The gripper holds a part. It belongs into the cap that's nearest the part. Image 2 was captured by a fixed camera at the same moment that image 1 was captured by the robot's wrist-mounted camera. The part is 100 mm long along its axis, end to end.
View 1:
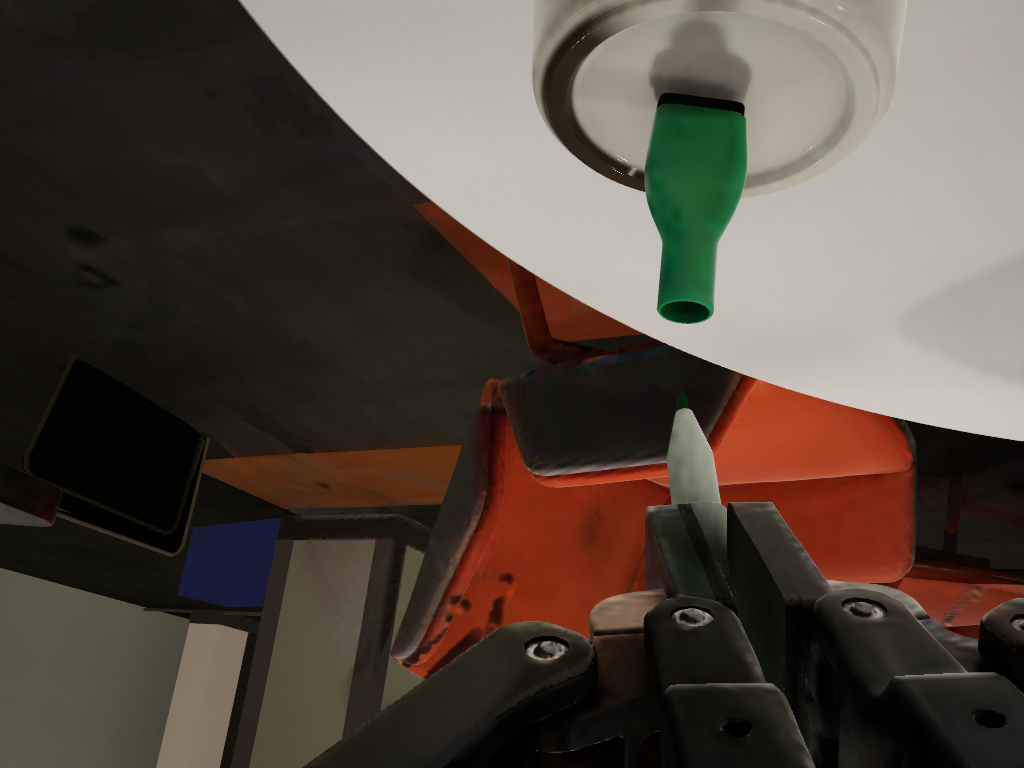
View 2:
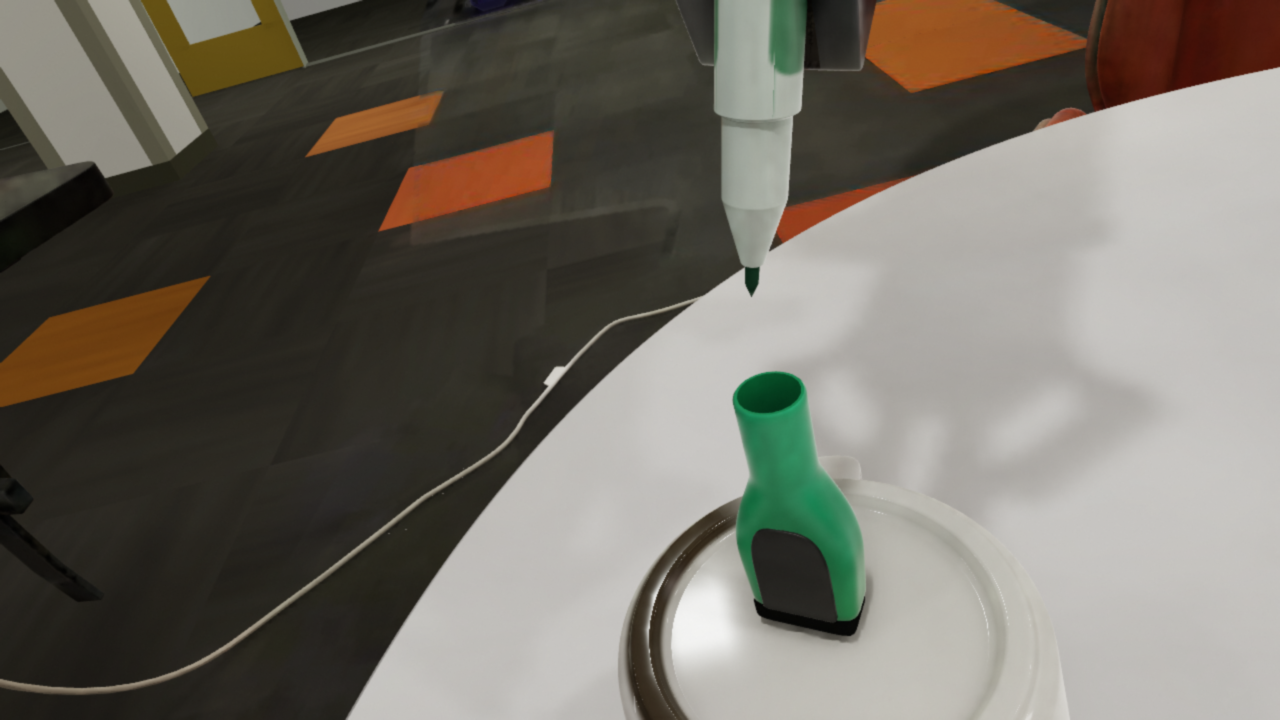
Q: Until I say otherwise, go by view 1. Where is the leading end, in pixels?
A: (680, 388)
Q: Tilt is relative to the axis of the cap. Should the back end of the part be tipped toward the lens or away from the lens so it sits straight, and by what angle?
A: Away from the lens, 6°
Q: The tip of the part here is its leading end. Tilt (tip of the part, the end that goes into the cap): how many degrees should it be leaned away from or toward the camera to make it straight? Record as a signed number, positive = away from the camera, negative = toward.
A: -6°
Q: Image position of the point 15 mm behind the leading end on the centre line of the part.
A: (690, 461)
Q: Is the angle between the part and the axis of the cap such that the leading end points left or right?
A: left
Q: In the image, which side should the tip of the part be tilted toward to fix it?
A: Right
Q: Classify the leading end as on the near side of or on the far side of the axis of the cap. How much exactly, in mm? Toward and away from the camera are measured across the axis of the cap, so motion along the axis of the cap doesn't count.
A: 0 mm
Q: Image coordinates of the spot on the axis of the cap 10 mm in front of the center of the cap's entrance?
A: (681, 359)
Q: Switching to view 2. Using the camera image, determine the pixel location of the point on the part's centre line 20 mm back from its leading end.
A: (755, 150)
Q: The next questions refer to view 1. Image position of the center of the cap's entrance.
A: (685, 312)
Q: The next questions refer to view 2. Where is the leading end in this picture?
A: (751, 297)
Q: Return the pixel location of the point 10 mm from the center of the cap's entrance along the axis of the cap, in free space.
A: (757, 336)
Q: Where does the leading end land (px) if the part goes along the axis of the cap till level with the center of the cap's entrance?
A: (770, 390)
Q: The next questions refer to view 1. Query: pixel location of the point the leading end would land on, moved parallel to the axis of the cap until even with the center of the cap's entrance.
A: (685, 311)
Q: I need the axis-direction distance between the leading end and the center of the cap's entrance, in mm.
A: 16
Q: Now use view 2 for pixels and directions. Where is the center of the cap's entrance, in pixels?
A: (768, 392)
